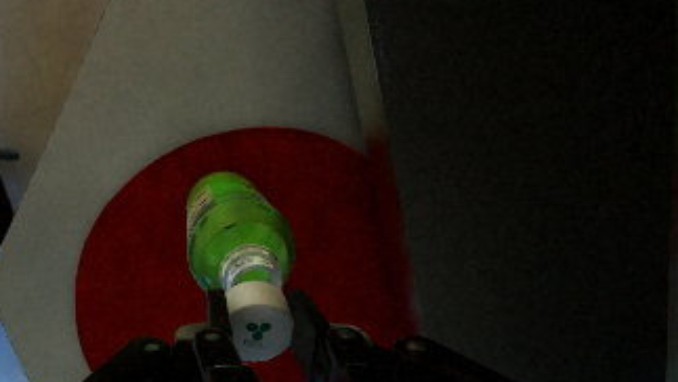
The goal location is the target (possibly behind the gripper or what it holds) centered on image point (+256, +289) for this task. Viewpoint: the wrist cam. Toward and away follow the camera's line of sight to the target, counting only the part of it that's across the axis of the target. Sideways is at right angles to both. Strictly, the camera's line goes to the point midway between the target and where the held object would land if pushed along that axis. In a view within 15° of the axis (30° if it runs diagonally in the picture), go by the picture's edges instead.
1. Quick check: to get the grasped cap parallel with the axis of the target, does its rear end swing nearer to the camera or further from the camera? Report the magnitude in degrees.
9.3 degrees nearer
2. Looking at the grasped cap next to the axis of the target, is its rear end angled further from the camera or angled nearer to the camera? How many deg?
9.3 degrees further
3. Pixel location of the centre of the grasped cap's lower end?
[251, 308]
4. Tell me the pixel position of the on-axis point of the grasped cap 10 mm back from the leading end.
[255, 323]
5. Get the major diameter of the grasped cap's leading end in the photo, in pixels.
69
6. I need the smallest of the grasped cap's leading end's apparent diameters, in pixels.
56
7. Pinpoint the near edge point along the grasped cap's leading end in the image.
[240, 281]
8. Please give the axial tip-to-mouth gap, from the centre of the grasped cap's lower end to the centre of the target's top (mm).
20
